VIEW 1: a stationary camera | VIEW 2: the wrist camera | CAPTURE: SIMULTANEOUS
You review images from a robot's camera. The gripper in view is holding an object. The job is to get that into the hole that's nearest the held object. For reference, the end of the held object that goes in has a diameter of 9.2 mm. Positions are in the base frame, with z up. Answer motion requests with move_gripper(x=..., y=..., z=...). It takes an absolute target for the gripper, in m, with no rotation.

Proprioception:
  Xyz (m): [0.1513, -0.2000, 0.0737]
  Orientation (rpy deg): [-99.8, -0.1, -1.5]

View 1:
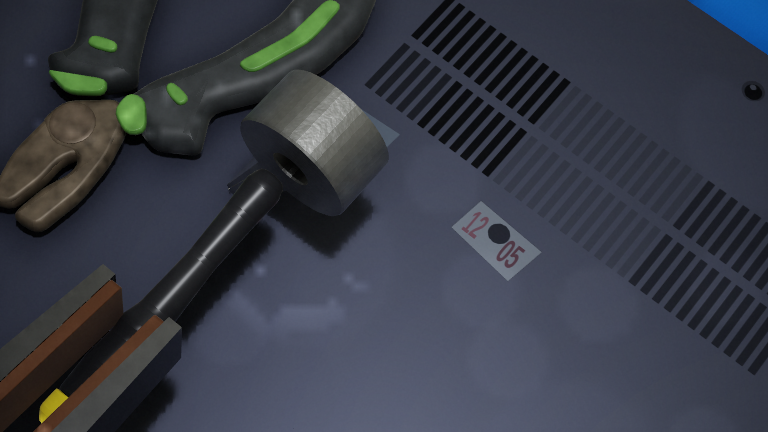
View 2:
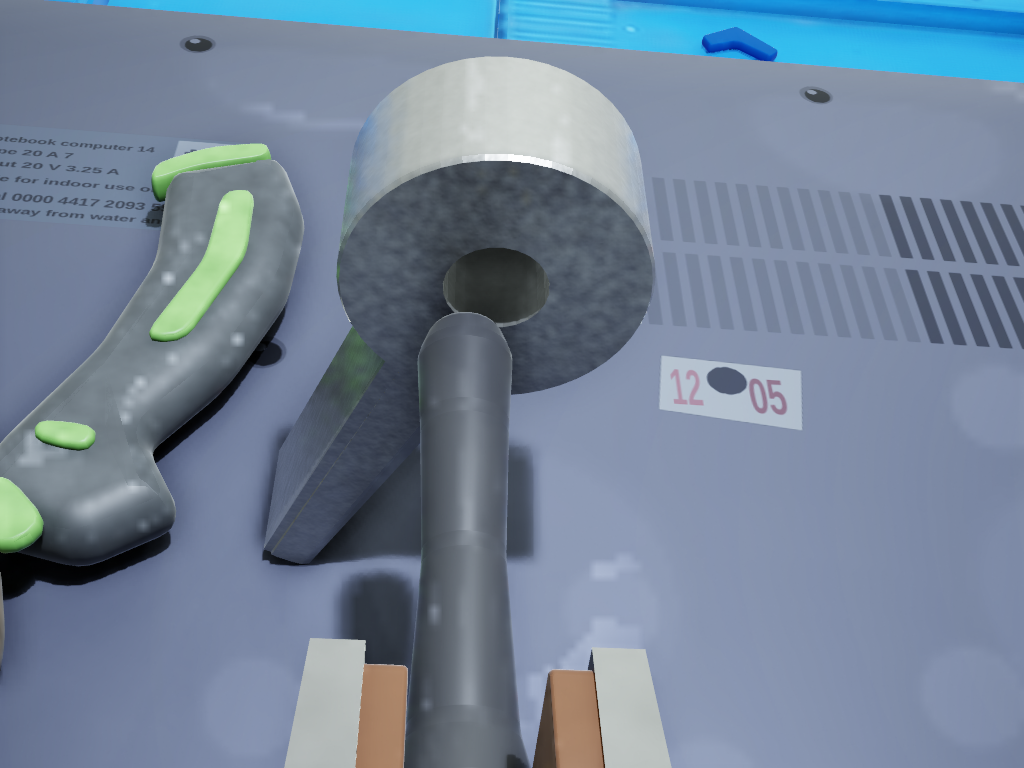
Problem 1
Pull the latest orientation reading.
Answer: [-99.8, -0.1, -1.5]

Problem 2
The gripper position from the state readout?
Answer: [0.1513, -0.2000, 0.0737]

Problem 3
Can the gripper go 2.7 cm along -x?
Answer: move_gripper(x=0.1243, y=-0.2000, z=0.0737)
